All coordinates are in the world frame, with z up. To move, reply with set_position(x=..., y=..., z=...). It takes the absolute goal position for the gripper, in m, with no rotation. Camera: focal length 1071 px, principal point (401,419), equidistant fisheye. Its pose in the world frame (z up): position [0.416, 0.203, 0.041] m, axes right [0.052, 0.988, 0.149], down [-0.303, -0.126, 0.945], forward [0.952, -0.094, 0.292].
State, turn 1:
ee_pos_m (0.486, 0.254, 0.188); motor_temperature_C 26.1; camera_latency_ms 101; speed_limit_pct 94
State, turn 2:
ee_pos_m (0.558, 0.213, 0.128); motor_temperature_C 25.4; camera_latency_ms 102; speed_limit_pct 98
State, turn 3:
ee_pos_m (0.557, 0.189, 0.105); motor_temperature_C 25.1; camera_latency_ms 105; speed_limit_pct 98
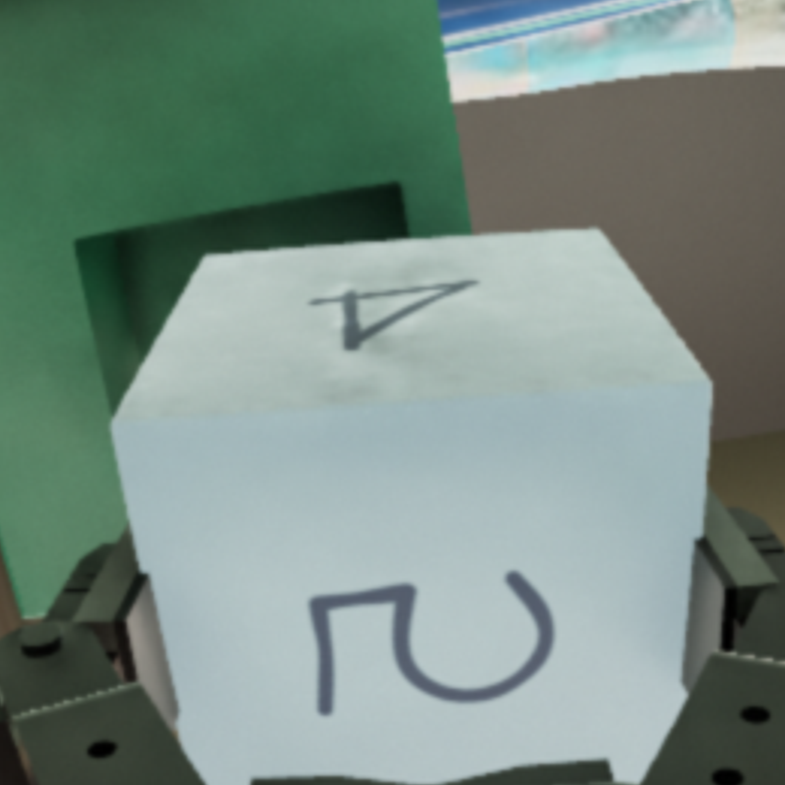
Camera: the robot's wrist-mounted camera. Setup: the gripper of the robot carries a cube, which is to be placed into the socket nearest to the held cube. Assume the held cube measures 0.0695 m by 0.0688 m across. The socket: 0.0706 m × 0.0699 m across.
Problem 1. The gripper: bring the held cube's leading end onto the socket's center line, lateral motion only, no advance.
set_position(x=0.555, y=0.158, z=0.099)
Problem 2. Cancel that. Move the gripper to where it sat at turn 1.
set_position(x=0.486, y=0.254, z=0.188)
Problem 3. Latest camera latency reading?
105 ms
